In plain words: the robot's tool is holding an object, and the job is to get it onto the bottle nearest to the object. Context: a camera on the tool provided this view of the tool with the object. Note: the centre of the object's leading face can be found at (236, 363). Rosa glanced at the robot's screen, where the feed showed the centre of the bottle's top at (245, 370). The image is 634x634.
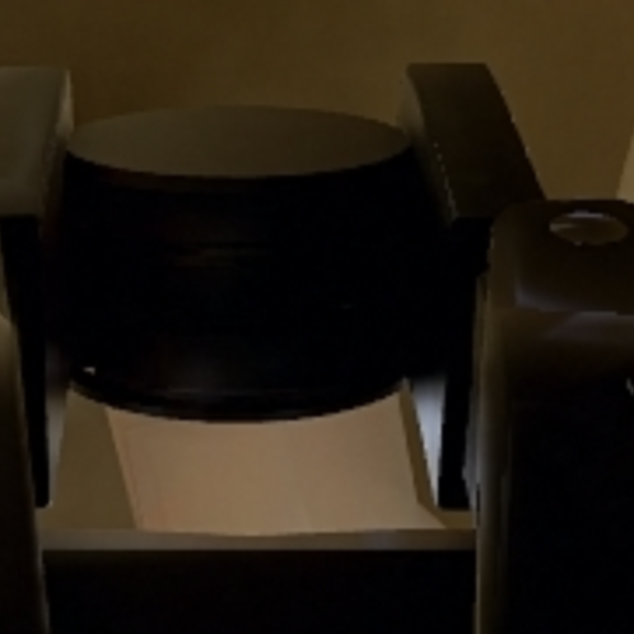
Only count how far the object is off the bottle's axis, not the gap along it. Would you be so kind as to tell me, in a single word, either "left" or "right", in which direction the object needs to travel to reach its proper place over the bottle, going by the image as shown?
right
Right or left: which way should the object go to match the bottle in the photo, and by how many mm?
Right, 1 mm
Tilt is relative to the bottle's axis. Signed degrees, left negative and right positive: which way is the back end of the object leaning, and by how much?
+11.6°
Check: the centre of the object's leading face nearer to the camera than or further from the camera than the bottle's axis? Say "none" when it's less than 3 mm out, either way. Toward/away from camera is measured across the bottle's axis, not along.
Nearer
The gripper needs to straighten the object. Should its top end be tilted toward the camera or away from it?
toward
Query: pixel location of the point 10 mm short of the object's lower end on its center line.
(235, 245)
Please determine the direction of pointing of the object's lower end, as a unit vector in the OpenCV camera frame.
[0.01, 0.96, 0.27]
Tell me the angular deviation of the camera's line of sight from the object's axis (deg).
71.6°
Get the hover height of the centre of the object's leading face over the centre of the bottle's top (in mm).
4 mm
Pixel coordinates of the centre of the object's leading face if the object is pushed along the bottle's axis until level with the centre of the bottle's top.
(245, 407)
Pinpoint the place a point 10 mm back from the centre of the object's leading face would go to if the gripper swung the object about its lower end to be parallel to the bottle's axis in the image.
(212, 253)
